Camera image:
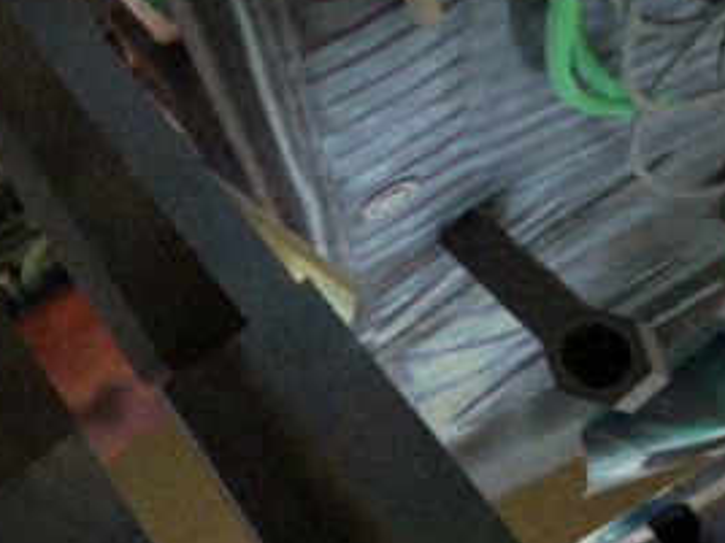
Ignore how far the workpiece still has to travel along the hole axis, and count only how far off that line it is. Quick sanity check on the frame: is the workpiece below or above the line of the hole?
Below
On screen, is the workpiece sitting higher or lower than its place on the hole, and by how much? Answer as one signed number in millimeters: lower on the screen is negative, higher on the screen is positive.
-3.0 mm
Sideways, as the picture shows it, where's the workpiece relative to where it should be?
Too far left
